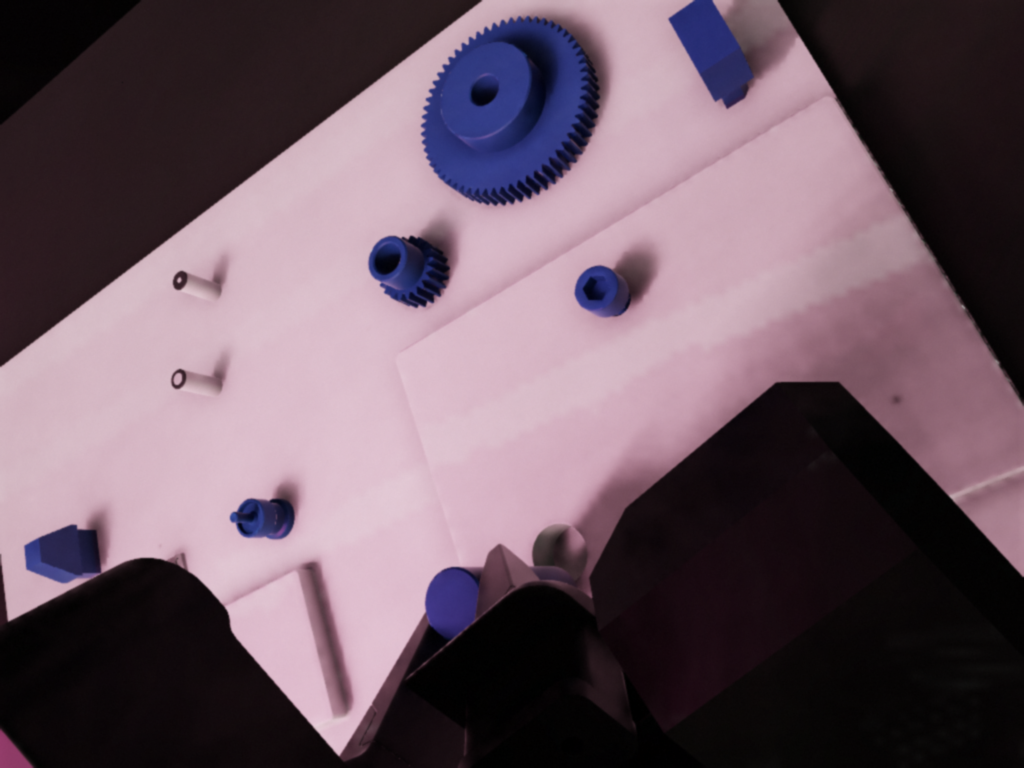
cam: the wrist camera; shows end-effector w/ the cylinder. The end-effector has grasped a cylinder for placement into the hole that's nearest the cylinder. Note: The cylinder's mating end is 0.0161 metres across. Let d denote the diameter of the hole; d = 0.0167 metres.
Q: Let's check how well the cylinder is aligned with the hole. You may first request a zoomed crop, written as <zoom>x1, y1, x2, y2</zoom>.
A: <zoom>410, 500, 660, 750</zoom>
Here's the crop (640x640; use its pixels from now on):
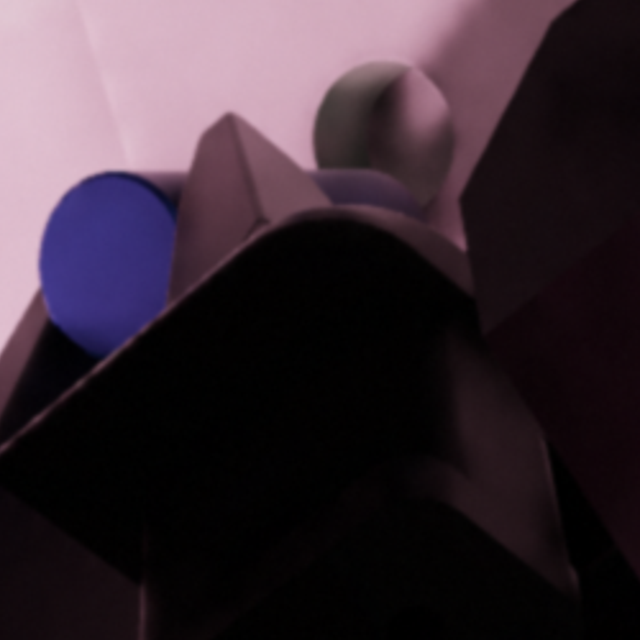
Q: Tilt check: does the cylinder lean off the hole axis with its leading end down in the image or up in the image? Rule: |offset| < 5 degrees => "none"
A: none
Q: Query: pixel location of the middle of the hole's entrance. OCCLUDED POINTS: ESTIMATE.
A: (382, 139)
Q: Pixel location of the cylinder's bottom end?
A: (365, 246)
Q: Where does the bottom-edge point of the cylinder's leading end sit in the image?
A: (368, 324)
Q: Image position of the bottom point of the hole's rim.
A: (386, 219)
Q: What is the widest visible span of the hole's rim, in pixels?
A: 158 px
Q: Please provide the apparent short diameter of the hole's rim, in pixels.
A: 139 px
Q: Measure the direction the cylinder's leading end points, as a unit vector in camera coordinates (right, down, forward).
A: [0.49, 0.18, 0.85]
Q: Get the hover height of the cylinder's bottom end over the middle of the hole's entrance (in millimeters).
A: 4 mm
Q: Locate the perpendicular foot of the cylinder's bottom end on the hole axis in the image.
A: (368, 139)
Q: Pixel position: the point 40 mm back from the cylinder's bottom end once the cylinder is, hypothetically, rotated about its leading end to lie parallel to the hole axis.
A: (174, 263)
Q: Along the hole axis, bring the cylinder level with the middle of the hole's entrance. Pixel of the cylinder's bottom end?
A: (379, 245)
